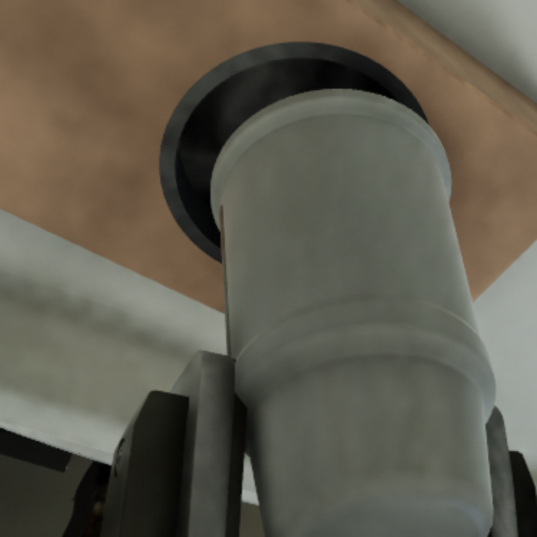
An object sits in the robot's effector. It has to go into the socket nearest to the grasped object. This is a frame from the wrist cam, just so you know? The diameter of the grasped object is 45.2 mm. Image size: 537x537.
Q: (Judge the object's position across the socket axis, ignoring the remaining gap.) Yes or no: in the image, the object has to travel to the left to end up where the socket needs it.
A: Yes

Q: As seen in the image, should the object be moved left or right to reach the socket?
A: Left

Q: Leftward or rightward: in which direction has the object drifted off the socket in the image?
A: Rightward

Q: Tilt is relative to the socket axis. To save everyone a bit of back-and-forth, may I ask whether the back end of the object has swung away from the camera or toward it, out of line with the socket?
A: Away

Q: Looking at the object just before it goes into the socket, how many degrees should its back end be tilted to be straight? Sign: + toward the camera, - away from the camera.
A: +7.9°

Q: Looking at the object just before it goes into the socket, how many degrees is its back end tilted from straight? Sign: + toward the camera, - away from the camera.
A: -7.9°
